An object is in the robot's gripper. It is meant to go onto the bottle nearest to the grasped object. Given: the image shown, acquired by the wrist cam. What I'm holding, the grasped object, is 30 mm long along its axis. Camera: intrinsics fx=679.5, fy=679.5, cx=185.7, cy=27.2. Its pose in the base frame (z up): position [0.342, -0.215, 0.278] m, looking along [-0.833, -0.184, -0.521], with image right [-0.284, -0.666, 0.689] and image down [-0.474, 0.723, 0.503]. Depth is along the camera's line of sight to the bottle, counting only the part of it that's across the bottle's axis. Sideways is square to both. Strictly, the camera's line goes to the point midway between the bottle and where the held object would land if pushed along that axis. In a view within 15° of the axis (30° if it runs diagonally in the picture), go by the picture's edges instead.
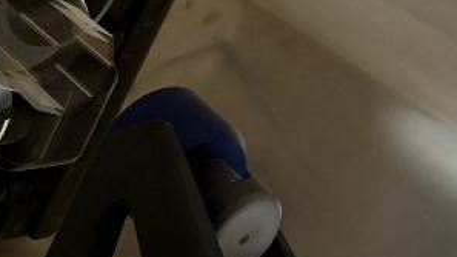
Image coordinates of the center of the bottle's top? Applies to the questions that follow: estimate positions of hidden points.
x=76, y=72
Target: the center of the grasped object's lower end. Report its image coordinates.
x=155, y=142
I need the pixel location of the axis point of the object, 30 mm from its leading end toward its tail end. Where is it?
x=244, y=239
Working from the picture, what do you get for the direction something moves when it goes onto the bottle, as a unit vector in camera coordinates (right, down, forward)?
[-0.69, -0.50, 0.52]
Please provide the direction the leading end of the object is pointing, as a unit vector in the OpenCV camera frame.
[-0.54, -0.44, 0.72]
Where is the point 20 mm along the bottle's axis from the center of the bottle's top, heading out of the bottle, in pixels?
x=140, y=130
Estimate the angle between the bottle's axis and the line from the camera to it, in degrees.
54°
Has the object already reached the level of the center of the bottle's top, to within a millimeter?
no
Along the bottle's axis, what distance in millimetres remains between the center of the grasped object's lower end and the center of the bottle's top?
17.4 mm
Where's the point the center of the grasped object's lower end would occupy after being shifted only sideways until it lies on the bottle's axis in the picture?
x=131, y=122
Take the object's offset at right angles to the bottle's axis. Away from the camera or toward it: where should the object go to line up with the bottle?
Toward it
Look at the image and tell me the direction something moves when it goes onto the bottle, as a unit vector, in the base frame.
[0.00, 0.00, -1.00]
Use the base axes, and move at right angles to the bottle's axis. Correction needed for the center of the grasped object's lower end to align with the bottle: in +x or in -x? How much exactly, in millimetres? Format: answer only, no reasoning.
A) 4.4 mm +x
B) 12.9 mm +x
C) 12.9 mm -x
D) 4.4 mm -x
B
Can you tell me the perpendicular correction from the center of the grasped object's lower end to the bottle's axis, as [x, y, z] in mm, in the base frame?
[12.9, 0.6, 0.0]
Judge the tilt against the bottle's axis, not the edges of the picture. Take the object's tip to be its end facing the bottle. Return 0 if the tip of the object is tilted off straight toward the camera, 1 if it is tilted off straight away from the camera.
1
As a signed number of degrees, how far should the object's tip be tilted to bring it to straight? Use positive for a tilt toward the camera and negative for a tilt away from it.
+14°
